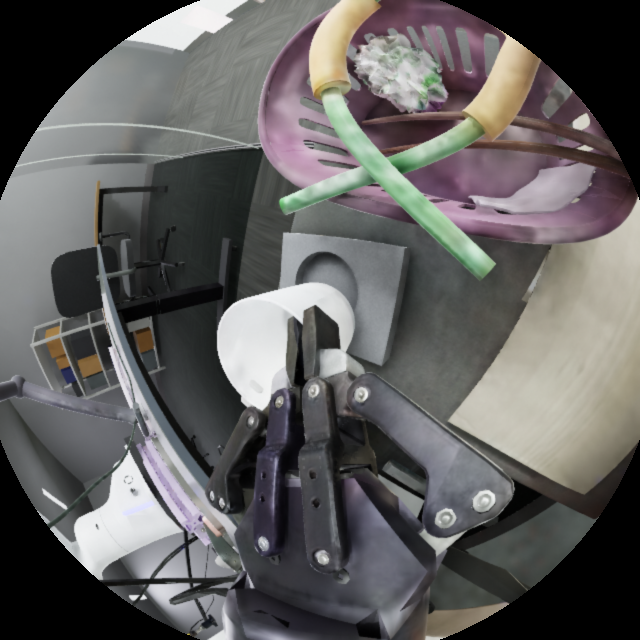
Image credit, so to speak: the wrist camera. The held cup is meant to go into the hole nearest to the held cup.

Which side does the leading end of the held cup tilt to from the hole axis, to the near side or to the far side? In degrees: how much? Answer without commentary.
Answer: 14° to the far side
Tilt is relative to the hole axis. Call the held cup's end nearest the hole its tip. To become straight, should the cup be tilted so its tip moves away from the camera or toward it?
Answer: It should be tilted so its tip moves toward the camera.
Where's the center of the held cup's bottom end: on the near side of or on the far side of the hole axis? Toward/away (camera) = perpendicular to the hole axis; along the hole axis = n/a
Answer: Far side
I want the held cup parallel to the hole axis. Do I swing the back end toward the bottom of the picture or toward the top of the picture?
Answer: Up
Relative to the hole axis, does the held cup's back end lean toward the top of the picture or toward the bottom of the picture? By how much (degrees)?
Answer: 6° down
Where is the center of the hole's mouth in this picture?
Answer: (323, 289)
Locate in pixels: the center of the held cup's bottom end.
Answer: (318, 319)
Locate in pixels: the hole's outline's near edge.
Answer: (356, 277)
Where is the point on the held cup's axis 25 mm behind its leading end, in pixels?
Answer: (306, 329)
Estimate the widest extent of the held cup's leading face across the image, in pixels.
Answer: 75
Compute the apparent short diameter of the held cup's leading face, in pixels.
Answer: 66
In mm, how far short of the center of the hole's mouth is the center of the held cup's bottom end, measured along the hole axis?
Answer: 13.3 mm
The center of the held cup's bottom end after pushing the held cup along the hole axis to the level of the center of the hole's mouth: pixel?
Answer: (327, 316)
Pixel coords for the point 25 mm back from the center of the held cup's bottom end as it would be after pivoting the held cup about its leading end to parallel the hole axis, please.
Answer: (299, 327)
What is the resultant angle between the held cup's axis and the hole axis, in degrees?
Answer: 15
